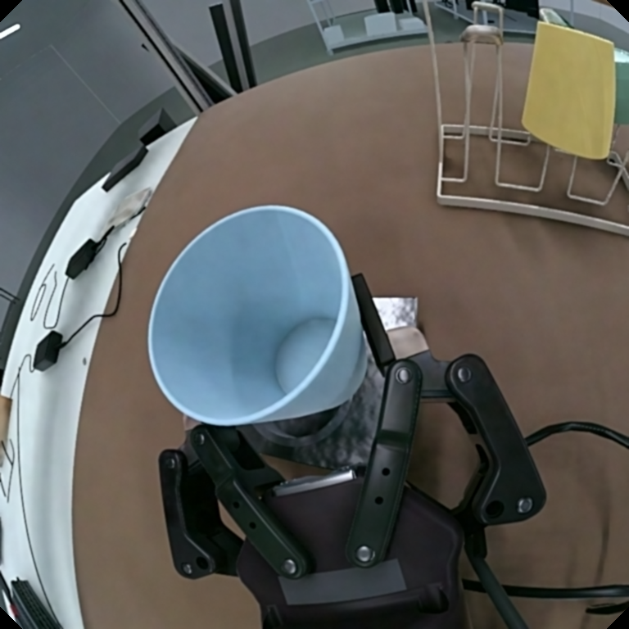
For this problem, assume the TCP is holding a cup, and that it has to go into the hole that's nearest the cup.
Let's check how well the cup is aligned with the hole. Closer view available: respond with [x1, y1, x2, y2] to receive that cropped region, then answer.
[160, 230, 420, 490]
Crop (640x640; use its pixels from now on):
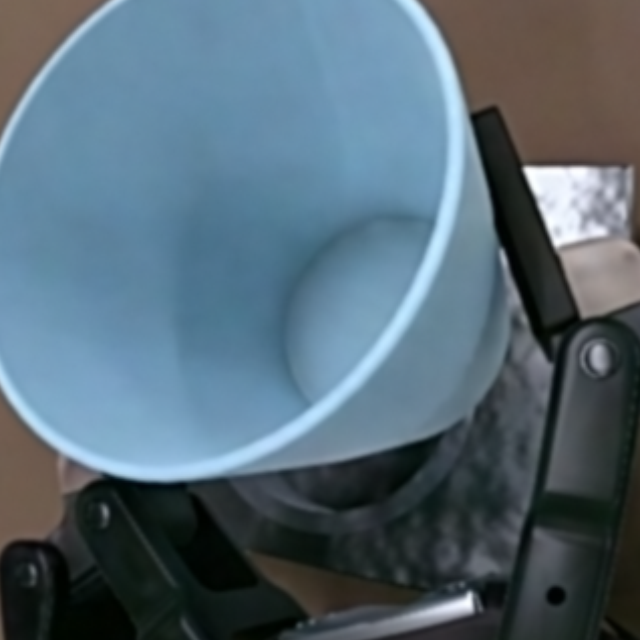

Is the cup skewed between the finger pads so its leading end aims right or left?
Right

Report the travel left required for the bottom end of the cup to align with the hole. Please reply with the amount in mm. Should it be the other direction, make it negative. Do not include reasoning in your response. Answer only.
20

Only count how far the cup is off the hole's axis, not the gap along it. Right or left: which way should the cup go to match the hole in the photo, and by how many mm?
Left, 20 mm

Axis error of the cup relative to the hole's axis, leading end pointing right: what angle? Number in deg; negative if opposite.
0

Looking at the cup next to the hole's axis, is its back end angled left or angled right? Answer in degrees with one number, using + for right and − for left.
0

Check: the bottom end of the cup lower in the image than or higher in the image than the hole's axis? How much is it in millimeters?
11 mm higher

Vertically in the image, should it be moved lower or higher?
Lower

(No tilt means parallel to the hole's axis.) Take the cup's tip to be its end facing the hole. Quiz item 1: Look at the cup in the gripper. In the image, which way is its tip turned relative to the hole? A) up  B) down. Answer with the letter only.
A

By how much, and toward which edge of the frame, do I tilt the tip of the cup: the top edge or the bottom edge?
3° toward the bottom edge

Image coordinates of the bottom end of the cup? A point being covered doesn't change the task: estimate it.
(391, 326)

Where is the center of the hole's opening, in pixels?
(330, 387)

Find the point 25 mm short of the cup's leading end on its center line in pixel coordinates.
(350, 299)

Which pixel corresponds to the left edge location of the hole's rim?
(221, 392)

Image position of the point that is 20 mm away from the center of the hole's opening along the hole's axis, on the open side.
(293, 369)

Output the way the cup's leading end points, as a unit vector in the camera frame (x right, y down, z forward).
[0.34, 0.35, 0.87]

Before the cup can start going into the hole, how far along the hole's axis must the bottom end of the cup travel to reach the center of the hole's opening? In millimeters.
11 mm

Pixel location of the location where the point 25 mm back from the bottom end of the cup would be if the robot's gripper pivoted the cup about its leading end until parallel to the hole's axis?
(350, 292)

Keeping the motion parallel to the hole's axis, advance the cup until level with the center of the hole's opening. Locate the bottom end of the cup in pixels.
(406, 338)
